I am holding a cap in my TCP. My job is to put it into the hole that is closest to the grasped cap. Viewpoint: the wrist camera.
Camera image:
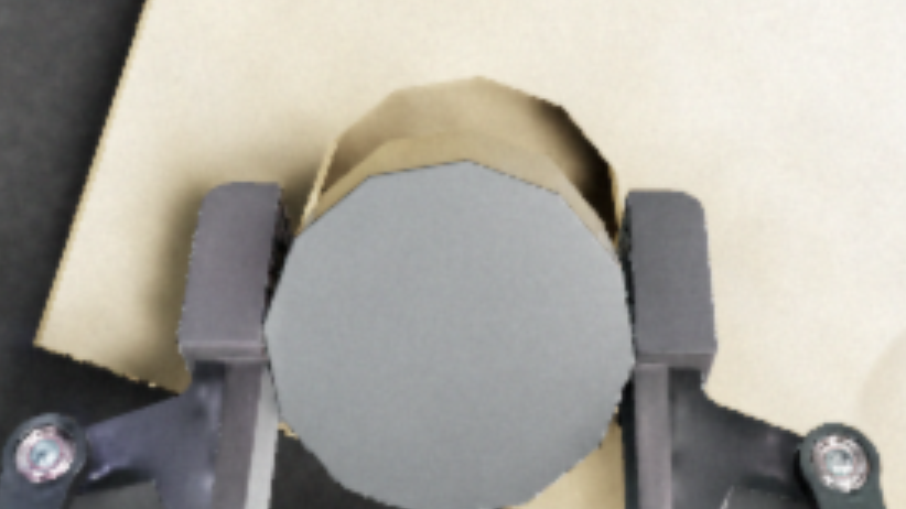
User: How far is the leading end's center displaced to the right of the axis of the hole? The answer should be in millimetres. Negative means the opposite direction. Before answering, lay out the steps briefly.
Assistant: Leading end at [455, 285], hole at [465, 238]
Gap along the axis ≈ 9.8 mm
Pushed straight in, it lands at [458, 262]
Its miss has a component of 7.3 px to the left
Scale that way ≈ 8.53 px/mm
Offset = 7.3 / 8.53 = 0.9 mm
Answer: -0.9

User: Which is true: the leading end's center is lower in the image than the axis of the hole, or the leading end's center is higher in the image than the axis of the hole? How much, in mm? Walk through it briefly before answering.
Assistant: Leading end at [455, 285], hole at [465, 238]
Gap along the axis ≈ 9.8 mm
Pushed straight in, it lands at [458, 262]
Its miss has a component of 24.1 px toward the bottom of the picture
Scale that way ≈ 8.28 px/mm
Offset = 24.1 / 8.28 = 2.9 mm
Answer: Lower, 2.9 mm

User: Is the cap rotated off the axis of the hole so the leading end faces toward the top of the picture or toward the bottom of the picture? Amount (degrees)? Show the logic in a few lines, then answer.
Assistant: Leading end at [455, 285]
20 mm back along its center line: [450, 337]
If it were straight, that would be at [447, 342]
The difference has a component of 4.3 px toward the top of the picture
At about 10.1 px/mm, that's 4.3 / 10.1 = 0.4 mm
Its rear end leans asin(0.4 / 20) = 1° that way, so its leading end points toward the bottom of the picture
Answer: Down, 1°

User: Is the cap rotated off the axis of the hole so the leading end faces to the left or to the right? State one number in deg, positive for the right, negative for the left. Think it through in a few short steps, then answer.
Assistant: Leading end at [455, 285]
20 mm back along its center line: [450, 337]
If it were straight, that would be at [447, 342]
The difference has a component of 2.2 px to the right
At about 10.53 px/mm, that's 2.2 / 10.53 = 0.2 mm
Its rear end leans asin(0.2 / 20) = 1° that way, so its leading end points to the left
Answer: -1
